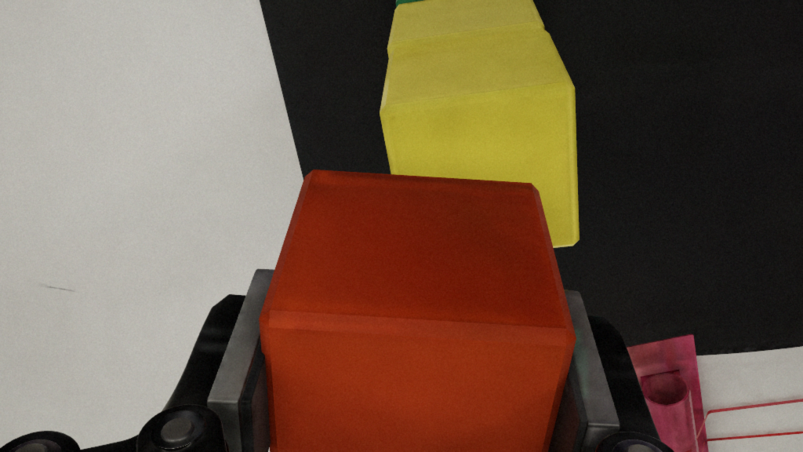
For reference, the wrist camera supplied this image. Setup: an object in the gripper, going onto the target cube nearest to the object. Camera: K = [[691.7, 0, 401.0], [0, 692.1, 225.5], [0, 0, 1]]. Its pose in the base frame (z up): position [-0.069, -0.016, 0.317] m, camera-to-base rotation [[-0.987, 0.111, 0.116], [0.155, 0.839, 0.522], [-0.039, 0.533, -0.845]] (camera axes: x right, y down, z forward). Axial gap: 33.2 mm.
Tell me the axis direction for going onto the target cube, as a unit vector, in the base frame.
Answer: [0.00, 0.00, -1.00]

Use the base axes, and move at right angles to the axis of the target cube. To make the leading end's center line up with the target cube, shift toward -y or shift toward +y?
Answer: -y

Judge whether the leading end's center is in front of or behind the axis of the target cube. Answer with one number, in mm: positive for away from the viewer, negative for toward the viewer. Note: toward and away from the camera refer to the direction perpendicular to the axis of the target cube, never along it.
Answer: 2.9

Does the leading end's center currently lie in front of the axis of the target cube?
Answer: no

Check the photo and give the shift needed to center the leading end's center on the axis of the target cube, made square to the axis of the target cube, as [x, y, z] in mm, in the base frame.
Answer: [-18.4, -1.4, 0.0]

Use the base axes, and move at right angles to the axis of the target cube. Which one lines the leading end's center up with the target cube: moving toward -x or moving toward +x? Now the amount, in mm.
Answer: -x, 18.4 mm

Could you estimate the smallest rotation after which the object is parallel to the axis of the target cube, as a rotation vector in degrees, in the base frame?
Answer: [0, 0, 0]

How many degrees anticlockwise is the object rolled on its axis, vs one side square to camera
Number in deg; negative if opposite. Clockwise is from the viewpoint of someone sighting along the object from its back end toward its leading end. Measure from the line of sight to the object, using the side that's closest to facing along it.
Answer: -2

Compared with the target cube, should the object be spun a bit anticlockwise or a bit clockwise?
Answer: anticlockwise

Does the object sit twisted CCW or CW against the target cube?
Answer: It sits twisted 12° CW.

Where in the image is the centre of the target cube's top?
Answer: (485, 183)

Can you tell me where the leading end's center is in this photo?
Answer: (415, 266)

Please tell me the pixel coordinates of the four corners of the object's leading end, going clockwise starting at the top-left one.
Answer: (307, 166), (537, 180), (507, 351), (312, 339)

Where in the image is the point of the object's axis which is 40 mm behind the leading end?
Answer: (410, 394)

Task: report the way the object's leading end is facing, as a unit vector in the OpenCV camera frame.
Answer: [0.04, -0.54, 0.84]

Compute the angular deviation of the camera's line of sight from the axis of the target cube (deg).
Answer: 29 degrees

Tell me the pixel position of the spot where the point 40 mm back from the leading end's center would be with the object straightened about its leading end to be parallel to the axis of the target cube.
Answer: (410, 393)

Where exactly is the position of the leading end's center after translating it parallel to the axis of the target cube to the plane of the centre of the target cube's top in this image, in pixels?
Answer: (418, 195)
